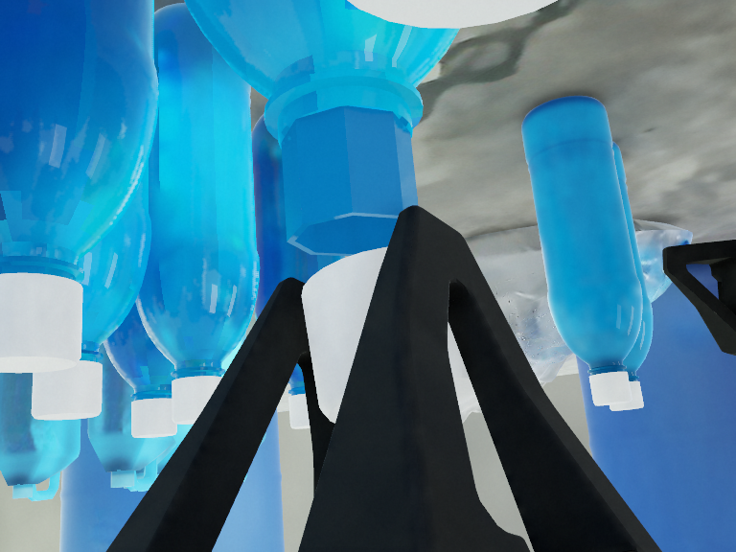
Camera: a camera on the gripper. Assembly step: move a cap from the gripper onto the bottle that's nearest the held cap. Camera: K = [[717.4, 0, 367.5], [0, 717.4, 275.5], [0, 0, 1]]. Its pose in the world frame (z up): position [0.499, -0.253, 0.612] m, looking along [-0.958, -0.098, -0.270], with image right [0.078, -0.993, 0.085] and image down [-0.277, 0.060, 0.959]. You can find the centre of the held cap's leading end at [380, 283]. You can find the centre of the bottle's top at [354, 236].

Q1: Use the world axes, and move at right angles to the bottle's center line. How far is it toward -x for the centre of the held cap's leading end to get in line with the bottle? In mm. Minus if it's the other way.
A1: -4.5

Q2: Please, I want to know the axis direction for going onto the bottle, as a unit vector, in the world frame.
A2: [0.00, 0.00, -1.00]

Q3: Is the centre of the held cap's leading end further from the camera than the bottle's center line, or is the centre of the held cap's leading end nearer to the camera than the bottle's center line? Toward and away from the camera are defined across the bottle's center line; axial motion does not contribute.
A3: further

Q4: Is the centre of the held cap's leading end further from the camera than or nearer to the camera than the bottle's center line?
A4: further

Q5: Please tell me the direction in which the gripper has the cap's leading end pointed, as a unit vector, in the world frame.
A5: [-0.15, 0.09, -0.98]

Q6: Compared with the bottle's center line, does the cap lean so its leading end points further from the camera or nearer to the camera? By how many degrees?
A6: further, 8°

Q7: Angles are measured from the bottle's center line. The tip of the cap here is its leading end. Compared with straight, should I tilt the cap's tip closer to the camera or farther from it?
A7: Closer to the camera.

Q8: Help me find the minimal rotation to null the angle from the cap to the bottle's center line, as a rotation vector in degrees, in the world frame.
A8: [-5, -9, 0]
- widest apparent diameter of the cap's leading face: 160 px
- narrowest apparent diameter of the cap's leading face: 63 px
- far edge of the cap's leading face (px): [382, 311]
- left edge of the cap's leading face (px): [301, 297]
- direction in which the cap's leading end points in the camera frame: [-0.18, -0.90, 0.41]
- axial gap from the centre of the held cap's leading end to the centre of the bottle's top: 8.3 mm
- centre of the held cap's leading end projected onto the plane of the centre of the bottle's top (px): [376, 242]
